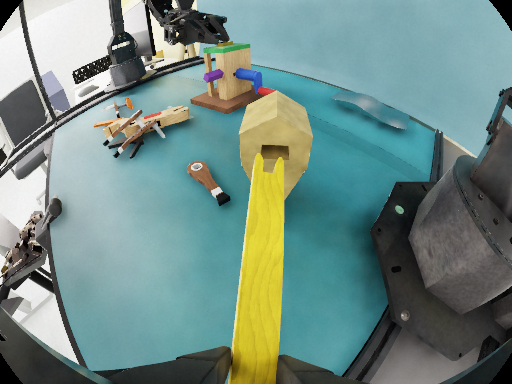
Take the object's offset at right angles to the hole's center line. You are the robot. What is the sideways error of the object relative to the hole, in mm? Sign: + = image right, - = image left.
-4.1 mm

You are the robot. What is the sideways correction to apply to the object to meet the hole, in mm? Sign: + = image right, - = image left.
+4.1 mm

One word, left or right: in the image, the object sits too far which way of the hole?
left

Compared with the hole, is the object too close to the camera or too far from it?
Too close

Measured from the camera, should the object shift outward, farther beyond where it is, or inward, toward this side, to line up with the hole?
Outward

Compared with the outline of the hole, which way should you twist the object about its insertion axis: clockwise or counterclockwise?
Twist it counterclockwise.

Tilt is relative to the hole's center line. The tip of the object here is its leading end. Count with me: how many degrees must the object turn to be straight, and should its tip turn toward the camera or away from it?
6 degrees, away from the camera.

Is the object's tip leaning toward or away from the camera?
It's leaning toward the camera.

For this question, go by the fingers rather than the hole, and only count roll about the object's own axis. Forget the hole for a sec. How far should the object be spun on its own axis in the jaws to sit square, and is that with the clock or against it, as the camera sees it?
8 degrees against the clock

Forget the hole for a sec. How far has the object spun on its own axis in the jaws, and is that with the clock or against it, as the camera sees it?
8 degrees with the clock
